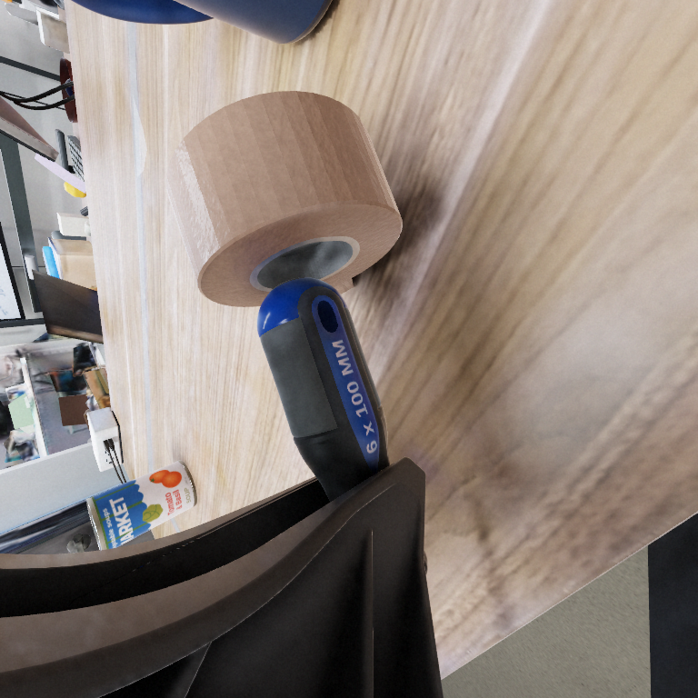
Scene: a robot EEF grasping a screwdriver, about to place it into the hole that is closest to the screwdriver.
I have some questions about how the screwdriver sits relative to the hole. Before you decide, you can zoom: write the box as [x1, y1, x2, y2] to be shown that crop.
[50, 190, 410, 550]
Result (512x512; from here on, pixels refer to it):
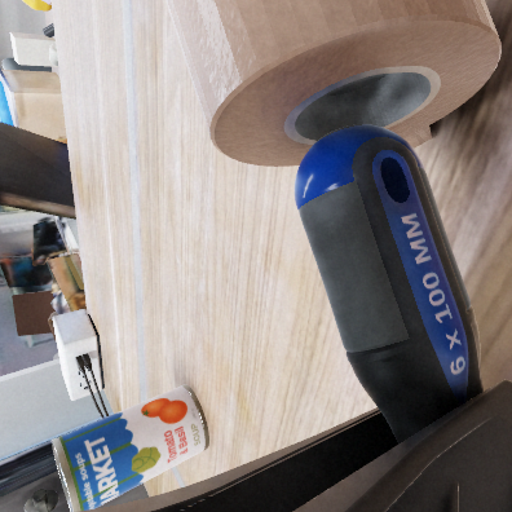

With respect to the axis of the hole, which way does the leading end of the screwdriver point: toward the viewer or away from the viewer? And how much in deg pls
2° toward

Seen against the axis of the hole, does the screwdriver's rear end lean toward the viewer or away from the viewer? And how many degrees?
2° away

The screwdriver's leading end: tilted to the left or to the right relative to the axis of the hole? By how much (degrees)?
1° right

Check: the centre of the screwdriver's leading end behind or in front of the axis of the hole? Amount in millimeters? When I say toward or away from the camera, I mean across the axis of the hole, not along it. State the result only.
6 mm behind

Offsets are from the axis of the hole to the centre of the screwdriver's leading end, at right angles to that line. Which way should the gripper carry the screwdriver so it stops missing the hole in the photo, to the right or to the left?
It should carry it to the right.

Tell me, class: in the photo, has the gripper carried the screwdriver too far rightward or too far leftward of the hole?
It has carried it too far leftward.
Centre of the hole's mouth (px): [365, 110]
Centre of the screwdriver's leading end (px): [343, 133]
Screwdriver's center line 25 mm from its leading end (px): [374, 224]
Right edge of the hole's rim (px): [431, 87]
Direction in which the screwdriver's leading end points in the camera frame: [-0.33, -0.94, 0.05]
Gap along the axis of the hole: 2 mm
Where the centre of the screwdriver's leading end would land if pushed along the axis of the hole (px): [341, 127]
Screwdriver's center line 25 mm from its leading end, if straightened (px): [375, 223]
